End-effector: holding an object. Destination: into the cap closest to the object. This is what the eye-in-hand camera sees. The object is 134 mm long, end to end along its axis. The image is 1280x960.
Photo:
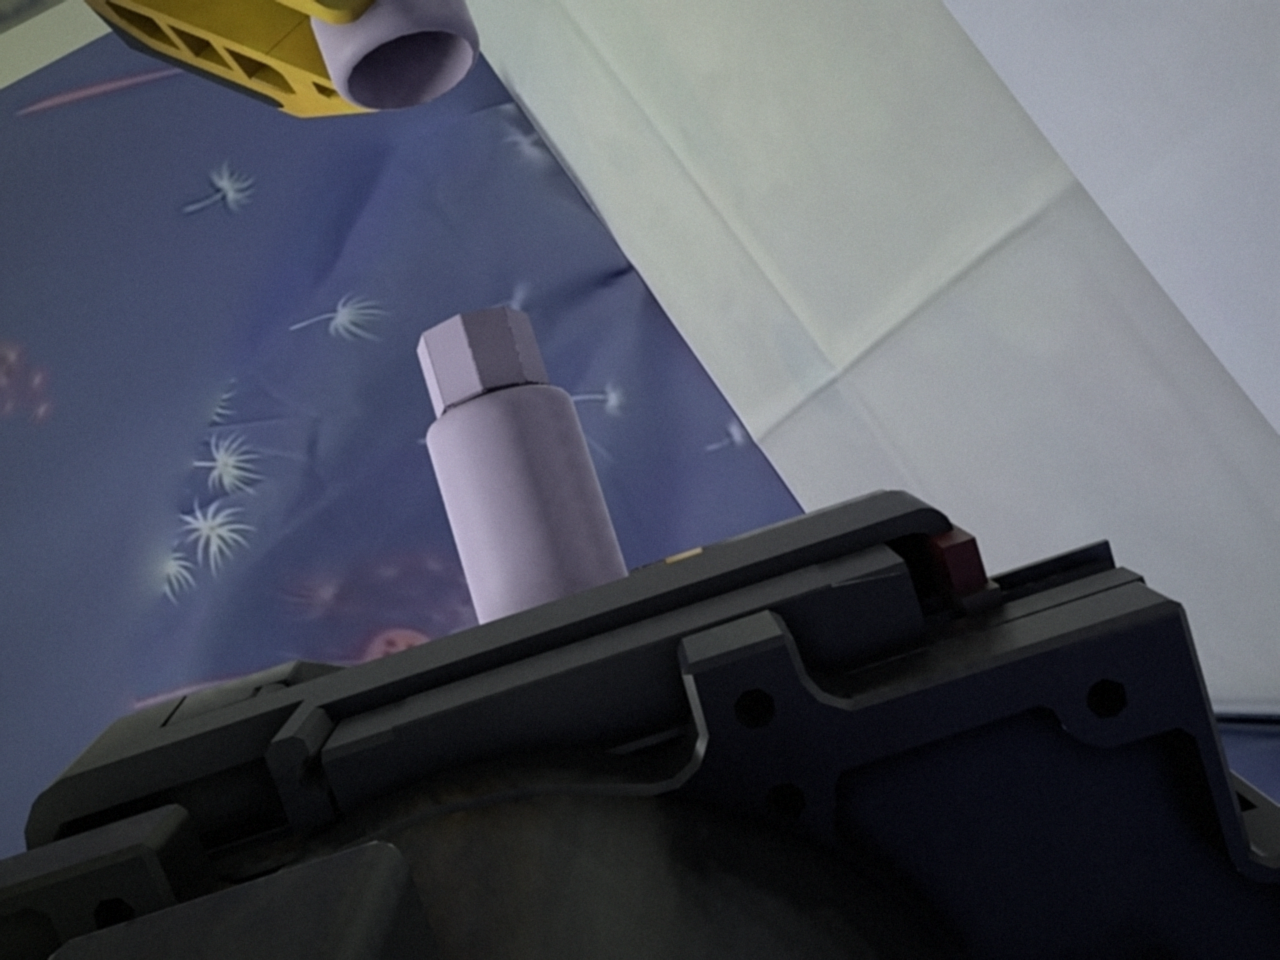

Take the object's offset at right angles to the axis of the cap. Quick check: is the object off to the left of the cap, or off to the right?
It's off to the left.
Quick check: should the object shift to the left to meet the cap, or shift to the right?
It should shift to the right.
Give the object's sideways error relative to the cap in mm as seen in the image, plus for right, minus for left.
-4.9 mm
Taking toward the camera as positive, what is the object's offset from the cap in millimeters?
-11.5 mm
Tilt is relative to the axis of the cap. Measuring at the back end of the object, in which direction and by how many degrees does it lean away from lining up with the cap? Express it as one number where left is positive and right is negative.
+3°
